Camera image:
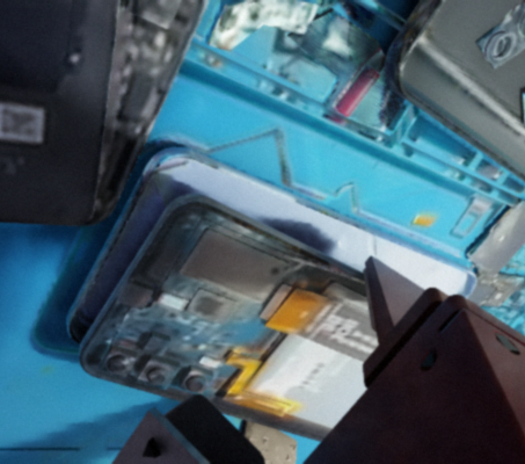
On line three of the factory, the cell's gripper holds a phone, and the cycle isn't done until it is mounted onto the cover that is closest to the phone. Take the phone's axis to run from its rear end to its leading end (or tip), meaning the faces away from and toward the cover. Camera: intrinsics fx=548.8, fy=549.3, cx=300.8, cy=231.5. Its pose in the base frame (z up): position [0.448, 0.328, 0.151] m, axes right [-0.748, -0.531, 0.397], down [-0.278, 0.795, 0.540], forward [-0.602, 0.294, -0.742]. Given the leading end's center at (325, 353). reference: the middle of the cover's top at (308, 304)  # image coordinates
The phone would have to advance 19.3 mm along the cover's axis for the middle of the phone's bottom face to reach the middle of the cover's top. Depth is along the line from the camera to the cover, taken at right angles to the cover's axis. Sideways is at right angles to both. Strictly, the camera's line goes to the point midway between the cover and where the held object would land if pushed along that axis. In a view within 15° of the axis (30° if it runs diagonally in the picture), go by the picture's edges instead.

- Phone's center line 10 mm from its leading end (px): (332, 373)
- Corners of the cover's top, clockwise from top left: (164, 141), (485, 276), (389, 394), (54, 343)
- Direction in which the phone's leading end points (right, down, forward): [-0.22, -0.52, 0.82]
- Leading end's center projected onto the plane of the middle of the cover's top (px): (304, 319)
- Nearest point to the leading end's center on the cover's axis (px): (330, 337)
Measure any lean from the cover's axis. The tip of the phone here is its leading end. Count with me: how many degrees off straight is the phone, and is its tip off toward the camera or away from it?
8 degrees, away from the camera.
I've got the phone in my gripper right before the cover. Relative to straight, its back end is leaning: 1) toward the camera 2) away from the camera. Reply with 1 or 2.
1
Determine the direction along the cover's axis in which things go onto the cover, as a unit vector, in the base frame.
[0.00, 0.00, -1.00]
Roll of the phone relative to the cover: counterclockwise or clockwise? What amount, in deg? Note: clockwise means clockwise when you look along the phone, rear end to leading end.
Clockwise, 1°
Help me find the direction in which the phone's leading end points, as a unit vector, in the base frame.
[-0.19, -0.06, -0.98]
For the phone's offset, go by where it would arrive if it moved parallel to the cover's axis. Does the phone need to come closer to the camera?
Yes.
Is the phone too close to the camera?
No.
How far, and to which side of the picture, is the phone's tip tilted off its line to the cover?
9° to the right
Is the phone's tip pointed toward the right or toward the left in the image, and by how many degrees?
Toward the right, 9°
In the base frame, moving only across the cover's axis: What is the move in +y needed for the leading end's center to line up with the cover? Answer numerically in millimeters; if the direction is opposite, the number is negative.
-7.3
